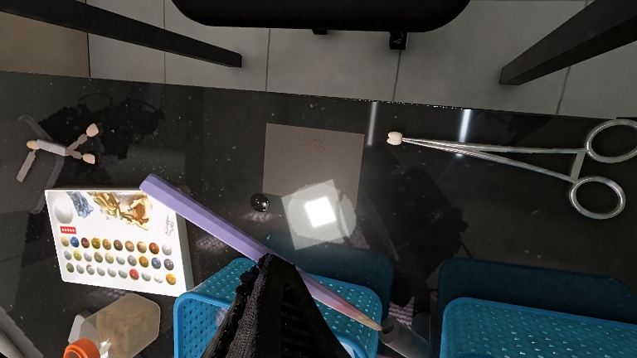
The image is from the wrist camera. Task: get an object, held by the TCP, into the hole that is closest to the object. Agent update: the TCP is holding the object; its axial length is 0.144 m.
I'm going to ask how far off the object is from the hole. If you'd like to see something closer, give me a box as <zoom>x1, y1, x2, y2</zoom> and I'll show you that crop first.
<zoom>320, 258, 420, 358</zoom>
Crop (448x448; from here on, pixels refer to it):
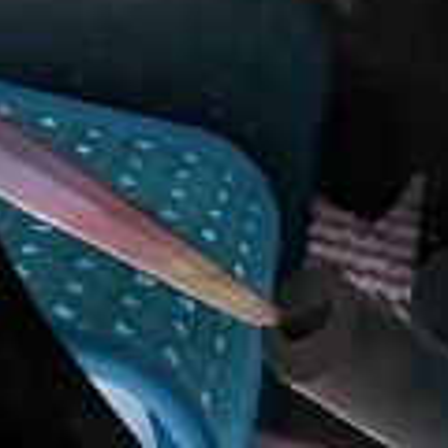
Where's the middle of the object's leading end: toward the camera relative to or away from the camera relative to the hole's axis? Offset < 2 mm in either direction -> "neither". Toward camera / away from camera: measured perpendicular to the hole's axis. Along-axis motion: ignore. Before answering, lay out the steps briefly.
Leading end at (272, 322), hole at (307, 323)
Gap along the axis ≈ 1.6 mm
Pushed straight in, it lands at (280, 327)
Its miss has a component of 22.4 px away from the camera
Scale that way ≈ 6.44 px/mm
Offset = 22.4 / 6.44 = 3.5 mm
Answer: Away
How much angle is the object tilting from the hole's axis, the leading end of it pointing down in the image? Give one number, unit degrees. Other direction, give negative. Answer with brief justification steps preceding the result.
Leading end at (272, 322)
30 mm back along its center line: (111, 221)
If it were straight, that would be at (114, 218)
The difference has a component of 3.6 px down in the image
At about 8.94 px/mm, that's 3.6 / 8.94 = 0.4 mm
Its tail end leans asin(0.4 / 30) = 1° that way, so its leading end points up in the image
Answer: -1
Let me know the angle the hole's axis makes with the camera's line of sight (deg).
42°
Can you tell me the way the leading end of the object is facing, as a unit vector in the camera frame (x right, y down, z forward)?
[0.70, 0.58, 0.42]
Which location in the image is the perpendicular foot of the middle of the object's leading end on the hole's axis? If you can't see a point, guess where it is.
(299, 318)
